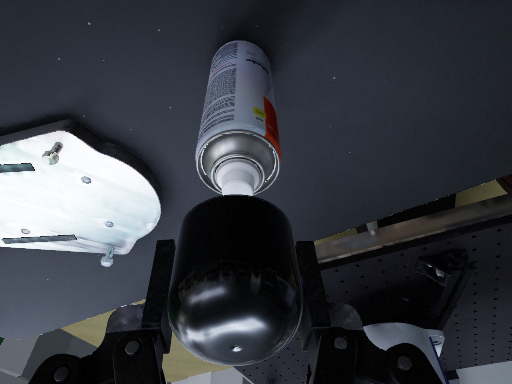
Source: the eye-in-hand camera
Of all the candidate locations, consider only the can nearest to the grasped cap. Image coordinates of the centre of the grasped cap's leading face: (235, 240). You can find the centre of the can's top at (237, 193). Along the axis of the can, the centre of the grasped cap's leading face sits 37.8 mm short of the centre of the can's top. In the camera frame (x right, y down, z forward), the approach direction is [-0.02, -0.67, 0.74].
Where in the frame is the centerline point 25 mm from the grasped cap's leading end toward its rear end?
(235, 283)
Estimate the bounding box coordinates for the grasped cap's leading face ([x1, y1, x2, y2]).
[177, 193, 293, 277]
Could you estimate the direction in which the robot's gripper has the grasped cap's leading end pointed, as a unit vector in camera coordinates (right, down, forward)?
[-0.05, -0.59, 0.81]
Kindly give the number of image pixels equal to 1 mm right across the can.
1.8
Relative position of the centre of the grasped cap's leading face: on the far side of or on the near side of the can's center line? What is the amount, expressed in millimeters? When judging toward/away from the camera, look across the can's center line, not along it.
6 mm to the near side
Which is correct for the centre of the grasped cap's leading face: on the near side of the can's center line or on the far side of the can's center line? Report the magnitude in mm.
6 mm to the near side
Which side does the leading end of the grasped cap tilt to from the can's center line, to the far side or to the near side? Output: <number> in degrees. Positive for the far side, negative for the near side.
+6
